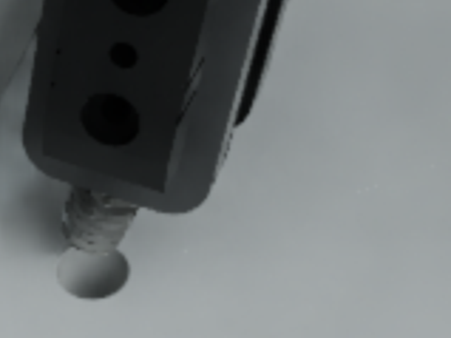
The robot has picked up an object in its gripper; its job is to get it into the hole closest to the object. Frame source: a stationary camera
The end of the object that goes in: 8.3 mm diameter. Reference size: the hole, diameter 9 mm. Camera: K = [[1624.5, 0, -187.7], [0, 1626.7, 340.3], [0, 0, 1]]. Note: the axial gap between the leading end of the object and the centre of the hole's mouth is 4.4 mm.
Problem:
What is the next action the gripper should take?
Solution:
Swing the object's back end 22° left and 7° closer to the camera, pivoting on its bottom. Move the object 2.5 mm closer to the camera. Then guide it straight in.
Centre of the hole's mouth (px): (92, 270)
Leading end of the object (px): (87, 233)
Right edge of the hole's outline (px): (128, 268)
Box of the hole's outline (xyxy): [57, 242, 128, 297]
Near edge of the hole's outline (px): (93, 298)
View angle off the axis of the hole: 38°
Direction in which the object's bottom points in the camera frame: [-0.24, 0.64, 0.73]
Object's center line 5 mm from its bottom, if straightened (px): (87, 207)
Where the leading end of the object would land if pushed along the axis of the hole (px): (88, 254)
